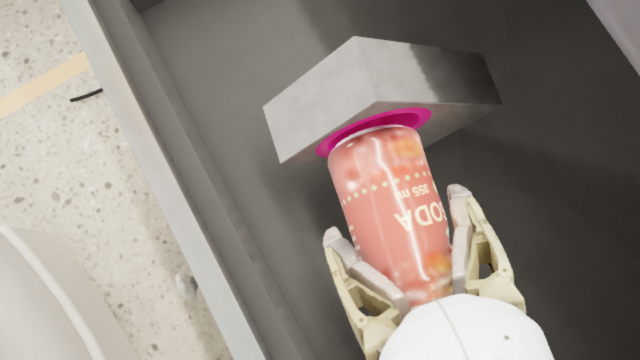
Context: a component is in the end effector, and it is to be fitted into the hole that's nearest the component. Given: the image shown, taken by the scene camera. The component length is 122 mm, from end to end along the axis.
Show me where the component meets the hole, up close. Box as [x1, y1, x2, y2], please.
[190, 60, 480, 350]
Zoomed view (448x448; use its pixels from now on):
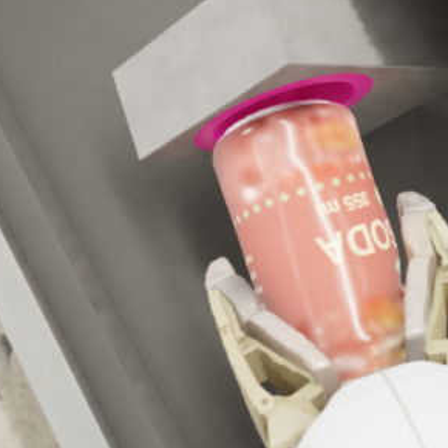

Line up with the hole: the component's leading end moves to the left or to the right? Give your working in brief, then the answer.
Leading end at (276, 119), hole at (283, 113)
Gap along the axis ≈ 0.1 mm
Pushed straight in, it lands at (276, 119)
Its miss has a component of 8.9 px to the left
Scale that way ≈ 2.25 px/mm
Offset = 8.9 / 2.25 = 4.0 mm
Answer: right

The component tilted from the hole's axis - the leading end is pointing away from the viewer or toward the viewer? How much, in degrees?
0°
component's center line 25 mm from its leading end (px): (294, 171)
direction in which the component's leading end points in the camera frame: [-0.30, -0.93, 0.22]
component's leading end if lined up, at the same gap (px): (283, 113)
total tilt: 0°
